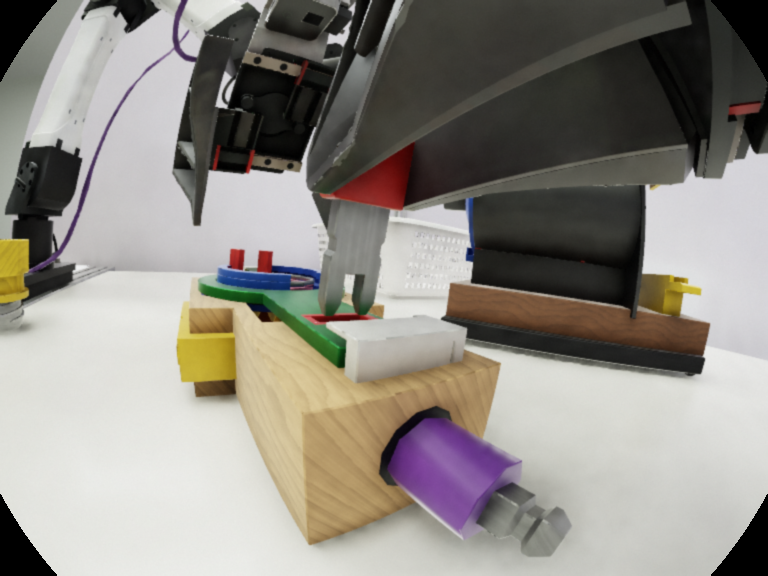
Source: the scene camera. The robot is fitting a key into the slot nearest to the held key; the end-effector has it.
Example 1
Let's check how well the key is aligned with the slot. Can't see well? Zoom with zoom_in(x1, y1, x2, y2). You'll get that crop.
zoom_in(240, 160, 480, 400)
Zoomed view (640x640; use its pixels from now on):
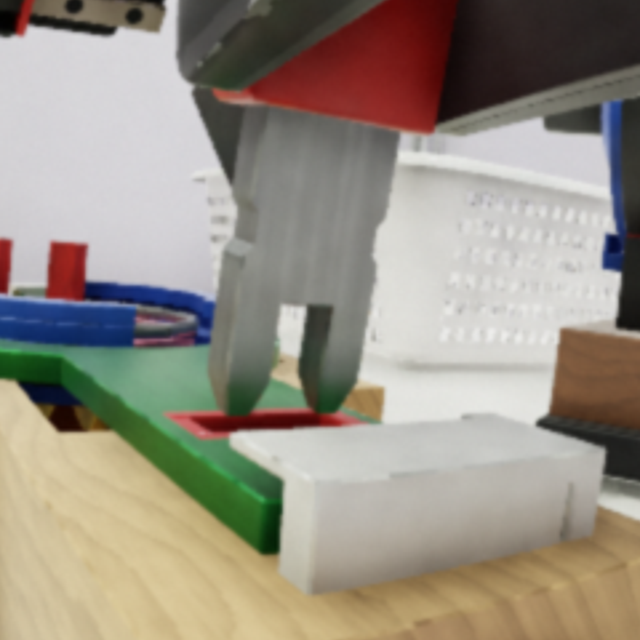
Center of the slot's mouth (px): (271, 421)
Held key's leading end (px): (278, 412)
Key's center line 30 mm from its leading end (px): (323, 130)
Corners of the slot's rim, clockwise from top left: (191, 417), (321, 412), (350, 424), (214, 431)
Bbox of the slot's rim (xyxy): [191, 412, 350, 431]
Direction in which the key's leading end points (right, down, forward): [-0.17, 0.96, 0.21]
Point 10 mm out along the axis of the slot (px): (278, 335)
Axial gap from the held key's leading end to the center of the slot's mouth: 3 mm
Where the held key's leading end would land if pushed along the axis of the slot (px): (277, 435)
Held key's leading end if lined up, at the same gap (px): (273, 400)
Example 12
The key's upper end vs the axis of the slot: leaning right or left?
Right
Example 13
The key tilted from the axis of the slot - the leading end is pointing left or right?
Left
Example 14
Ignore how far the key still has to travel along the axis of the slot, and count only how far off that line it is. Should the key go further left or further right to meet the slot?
left
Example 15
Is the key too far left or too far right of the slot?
right
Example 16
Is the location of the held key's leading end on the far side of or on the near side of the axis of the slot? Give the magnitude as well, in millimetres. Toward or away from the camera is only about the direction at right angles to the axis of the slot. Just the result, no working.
Near side, 7 mm
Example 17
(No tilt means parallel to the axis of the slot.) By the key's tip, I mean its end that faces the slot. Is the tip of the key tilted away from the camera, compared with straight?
Yes
